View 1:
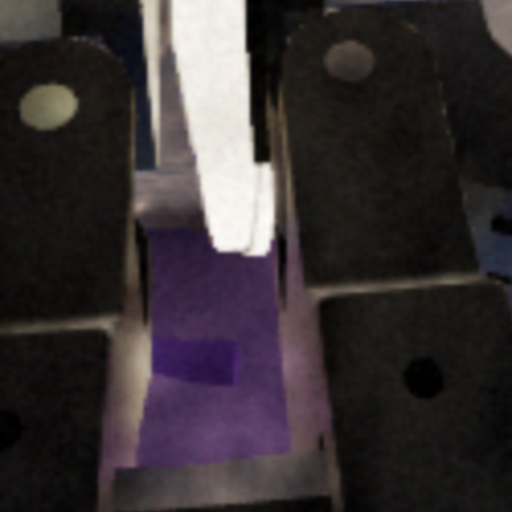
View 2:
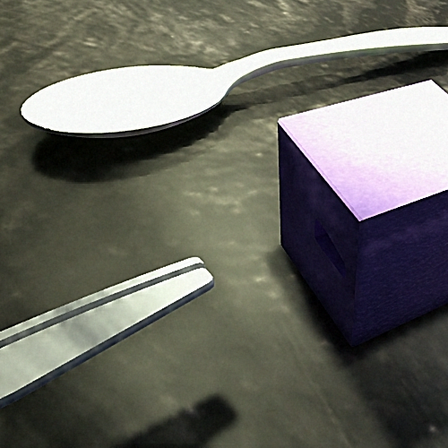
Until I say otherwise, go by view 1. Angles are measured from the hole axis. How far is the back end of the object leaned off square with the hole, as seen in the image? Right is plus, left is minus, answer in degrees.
-8°
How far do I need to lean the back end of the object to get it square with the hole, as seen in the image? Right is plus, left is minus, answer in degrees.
8°
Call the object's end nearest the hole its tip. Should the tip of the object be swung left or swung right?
It should be swung left.
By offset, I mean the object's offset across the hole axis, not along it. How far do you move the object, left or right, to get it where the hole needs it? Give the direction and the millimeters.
4.3 mm left
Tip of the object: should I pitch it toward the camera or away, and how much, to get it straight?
Toward, 2°
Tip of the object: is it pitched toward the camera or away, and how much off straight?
Away, 2°
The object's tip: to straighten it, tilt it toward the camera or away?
Toward, by 2°.
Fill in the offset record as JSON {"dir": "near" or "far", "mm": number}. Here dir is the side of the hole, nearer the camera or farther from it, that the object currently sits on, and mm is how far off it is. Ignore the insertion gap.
{"dir": "near", "mm": 0.9}
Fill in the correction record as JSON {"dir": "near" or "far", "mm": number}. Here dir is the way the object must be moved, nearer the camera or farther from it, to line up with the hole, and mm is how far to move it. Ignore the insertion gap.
{"dir": "far", "mm": 0.9}
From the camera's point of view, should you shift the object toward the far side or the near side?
The far side
